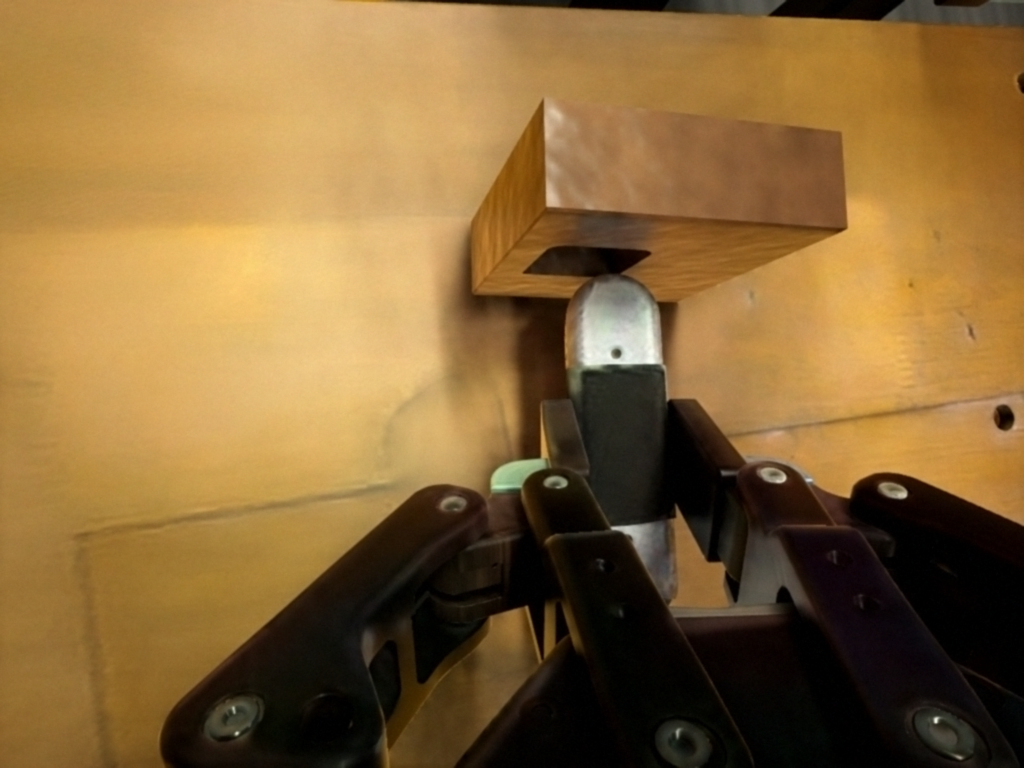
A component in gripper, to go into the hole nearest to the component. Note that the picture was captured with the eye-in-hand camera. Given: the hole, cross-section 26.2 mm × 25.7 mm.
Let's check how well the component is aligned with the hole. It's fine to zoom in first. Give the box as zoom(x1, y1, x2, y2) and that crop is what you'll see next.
zoom(330, 140, 820, 630)
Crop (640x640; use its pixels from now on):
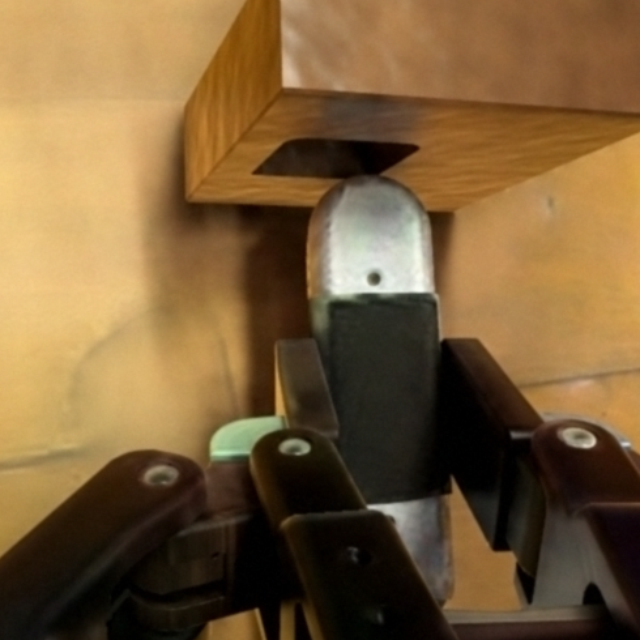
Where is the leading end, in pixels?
(362, 189)
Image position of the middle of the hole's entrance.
(333, 160)
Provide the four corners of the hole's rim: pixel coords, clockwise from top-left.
(249, 175), (289, 136), (428, 144), (369, 180)
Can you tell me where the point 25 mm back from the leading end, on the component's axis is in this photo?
(369, 309)
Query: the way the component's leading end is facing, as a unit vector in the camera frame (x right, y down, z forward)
[-0.03, -0.98, 0.18]
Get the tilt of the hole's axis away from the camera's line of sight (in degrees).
75
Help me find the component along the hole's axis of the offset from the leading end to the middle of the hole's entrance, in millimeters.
2.1
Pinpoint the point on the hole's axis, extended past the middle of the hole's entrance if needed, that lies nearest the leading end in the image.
(333, 171)
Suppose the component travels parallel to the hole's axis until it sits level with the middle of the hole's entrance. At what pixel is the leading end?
(362, 180)
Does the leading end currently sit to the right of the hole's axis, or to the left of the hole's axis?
Right
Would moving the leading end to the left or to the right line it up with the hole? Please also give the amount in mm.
5.5 mm left
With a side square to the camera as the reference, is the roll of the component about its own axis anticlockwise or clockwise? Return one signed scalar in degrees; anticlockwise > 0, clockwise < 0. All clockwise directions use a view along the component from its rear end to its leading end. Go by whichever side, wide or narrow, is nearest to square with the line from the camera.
-6
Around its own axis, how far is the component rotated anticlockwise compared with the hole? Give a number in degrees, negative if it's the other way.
18
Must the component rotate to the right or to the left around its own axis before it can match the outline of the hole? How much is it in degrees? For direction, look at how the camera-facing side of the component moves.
18 deg right
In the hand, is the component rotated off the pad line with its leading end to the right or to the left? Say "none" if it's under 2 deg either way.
none
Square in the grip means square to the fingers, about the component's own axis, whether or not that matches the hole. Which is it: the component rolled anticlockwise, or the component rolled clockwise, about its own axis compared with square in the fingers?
Anticlockwise
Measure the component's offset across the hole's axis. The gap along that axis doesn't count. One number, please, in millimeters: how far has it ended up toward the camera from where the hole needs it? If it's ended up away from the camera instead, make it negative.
-16.2 mm
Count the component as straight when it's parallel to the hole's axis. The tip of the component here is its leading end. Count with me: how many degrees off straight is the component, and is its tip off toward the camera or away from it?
5 degrees, away from the camera.
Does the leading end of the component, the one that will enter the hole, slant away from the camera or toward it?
away
